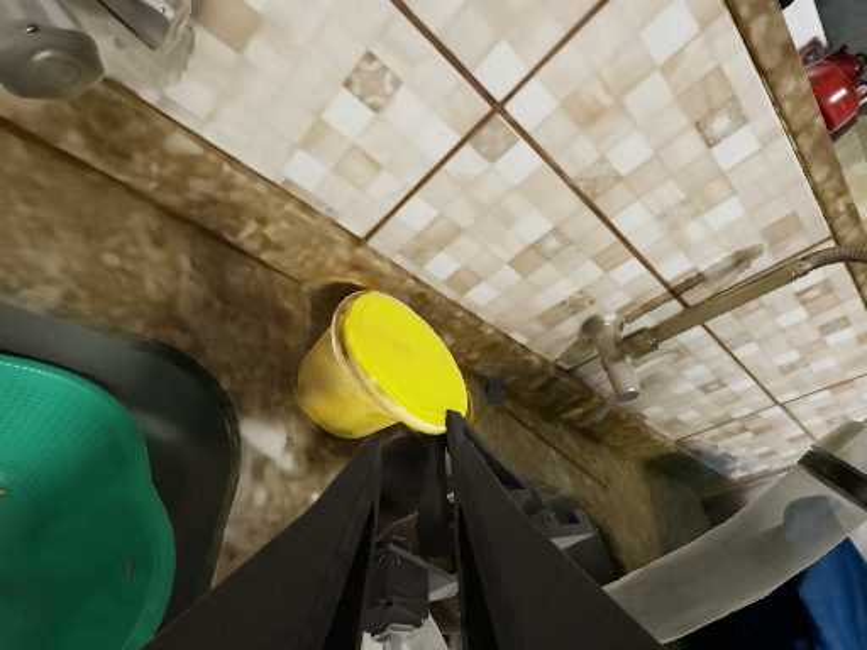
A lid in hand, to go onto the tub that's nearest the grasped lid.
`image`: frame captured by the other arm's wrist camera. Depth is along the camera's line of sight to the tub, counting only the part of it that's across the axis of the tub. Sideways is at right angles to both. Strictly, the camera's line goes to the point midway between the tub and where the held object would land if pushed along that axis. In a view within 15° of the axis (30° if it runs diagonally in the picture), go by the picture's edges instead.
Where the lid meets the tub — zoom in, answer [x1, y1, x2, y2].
[170, 190, 540, 560]
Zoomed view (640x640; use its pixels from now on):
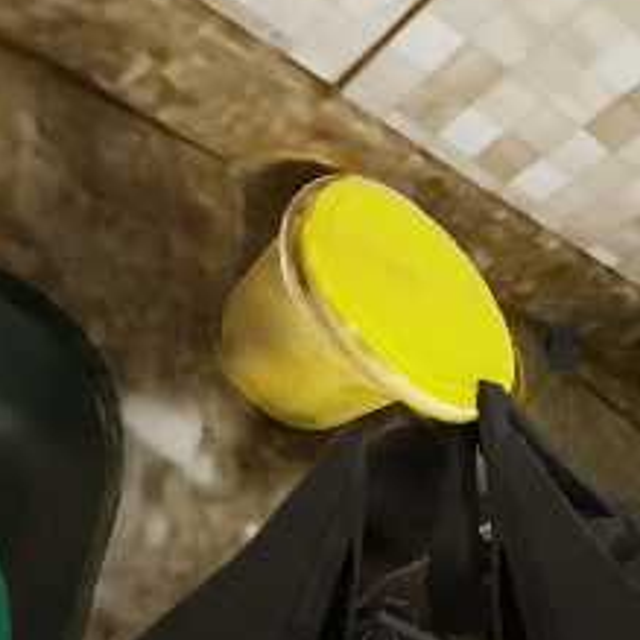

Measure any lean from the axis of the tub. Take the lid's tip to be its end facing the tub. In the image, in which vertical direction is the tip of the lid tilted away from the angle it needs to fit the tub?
Down

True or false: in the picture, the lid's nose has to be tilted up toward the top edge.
True

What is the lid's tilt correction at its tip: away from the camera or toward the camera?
The tip needs 10.0° away from the camera.

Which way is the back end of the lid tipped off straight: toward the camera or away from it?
The back end is tipped away from the camera.

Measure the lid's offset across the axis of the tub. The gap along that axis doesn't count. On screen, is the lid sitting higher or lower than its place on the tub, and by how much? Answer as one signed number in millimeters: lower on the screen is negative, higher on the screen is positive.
-11.2 mm

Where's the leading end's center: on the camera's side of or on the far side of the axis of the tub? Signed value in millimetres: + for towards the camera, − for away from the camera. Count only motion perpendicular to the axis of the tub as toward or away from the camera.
15.2
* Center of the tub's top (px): [391, 278]
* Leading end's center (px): [407, 298]
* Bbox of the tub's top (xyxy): [283, 173, 480, 397]
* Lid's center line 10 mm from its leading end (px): [423, 285]
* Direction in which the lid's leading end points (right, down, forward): [-0.71, 0.59, 0.39]
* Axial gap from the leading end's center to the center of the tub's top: 13.0 mm
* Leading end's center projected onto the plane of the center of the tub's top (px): [388, 312]
